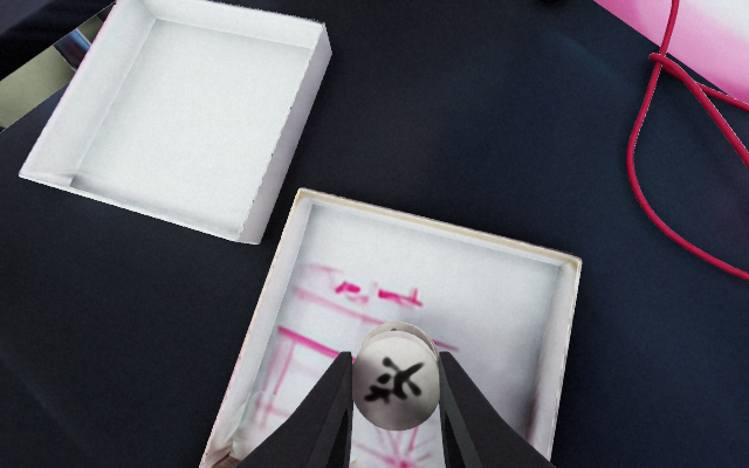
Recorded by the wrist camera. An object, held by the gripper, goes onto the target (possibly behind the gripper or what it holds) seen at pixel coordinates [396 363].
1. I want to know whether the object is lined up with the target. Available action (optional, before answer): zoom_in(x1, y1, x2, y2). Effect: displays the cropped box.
zoom_in(320, 270, 510, 460)
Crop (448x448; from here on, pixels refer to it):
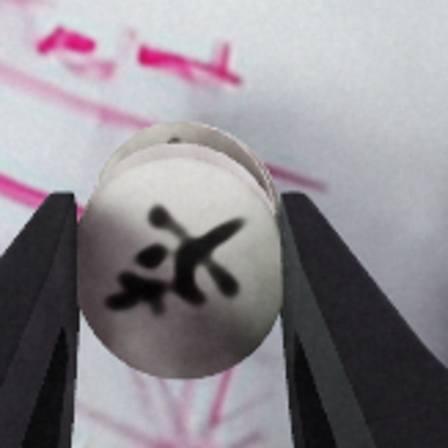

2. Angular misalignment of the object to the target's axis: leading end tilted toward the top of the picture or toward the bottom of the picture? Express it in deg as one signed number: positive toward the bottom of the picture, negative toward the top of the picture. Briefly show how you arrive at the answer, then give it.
Leading end at (179, 242)
10 mm back along its center line: (178, 268)
If it were straight, that would be at (176, 252)
The difference has a component of 15.8 px toward the bottom of the picture
At about 8.88 px/mm, that's 15.8 / 8.88 = 1.8 mm
Its rear end leans asin(1.8 / 10) = 10° that way, so its leading end points toward the top of the picture
Answer: -10

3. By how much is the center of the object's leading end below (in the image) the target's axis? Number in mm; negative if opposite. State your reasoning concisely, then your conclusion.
Leading end at (179, 242), target at (181, 219)
Gap along the axis ≈ 5.7 mm
Pushed straight on, it lands at (180, 237)
Its miss has a component of 18.6 px toward the bottom of the picture
Scale that way ≈ 7.64 px/mm
Offset = 18.6 / 7.64 = 2.4 mm
Answer: +2.4
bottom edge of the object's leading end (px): (180, 346)
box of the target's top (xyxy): [88, 122, 275, 320]
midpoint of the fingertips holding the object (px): (177, 230)
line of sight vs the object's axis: 17°
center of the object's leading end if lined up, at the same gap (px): (179, 223)
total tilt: 10°
